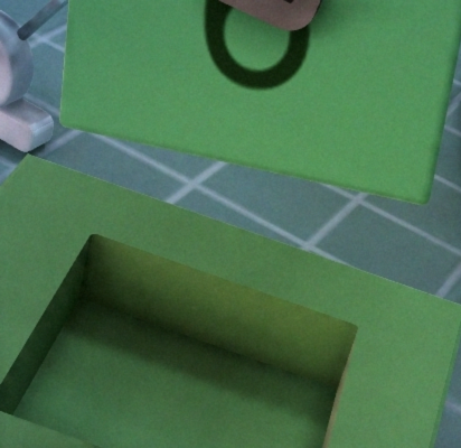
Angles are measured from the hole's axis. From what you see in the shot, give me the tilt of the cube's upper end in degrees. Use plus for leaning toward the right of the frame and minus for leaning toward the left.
-6°

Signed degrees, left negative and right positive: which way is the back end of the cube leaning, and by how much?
-6°

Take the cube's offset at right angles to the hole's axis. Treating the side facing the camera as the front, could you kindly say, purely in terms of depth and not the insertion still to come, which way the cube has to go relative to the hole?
Toward the back

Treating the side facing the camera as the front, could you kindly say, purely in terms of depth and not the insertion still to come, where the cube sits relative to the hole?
In front of it

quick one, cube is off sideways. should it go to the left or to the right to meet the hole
to the left

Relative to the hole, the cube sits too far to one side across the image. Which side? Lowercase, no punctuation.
right

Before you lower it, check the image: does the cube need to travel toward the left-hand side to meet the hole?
Yes

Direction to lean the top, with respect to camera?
Toward the camera.
